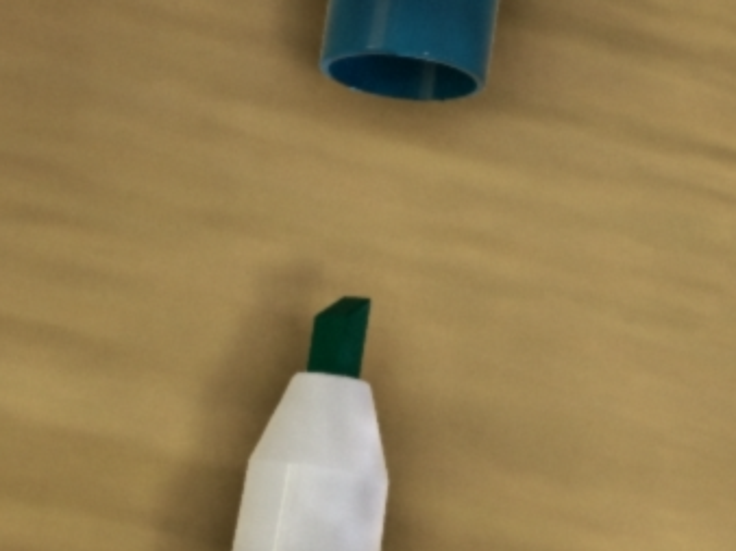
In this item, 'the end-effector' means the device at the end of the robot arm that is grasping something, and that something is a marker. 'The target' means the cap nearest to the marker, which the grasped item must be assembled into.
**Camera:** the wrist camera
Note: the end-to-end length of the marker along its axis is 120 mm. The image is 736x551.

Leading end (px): (350, 293)

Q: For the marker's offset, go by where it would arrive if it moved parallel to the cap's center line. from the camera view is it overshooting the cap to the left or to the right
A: to the left

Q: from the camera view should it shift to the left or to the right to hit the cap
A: to the right

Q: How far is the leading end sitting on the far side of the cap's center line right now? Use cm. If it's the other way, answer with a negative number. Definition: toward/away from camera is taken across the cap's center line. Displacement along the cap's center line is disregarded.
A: -0.2

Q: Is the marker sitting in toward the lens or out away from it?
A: in
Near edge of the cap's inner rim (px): (405, 56)
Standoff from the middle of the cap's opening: 1.9 cm
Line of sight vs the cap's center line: 74°
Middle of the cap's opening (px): (402, 77)
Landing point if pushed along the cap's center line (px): (383, 68)
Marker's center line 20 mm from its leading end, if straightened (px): (316, 524)
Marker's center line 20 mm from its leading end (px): (315, 523)
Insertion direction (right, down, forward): [0.14, -0.99, -0.01]

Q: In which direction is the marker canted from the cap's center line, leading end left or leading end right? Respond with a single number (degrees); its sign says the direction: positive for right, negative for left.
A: 0
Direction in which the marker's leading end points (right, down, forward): [0.15, -0.99, 0.00]
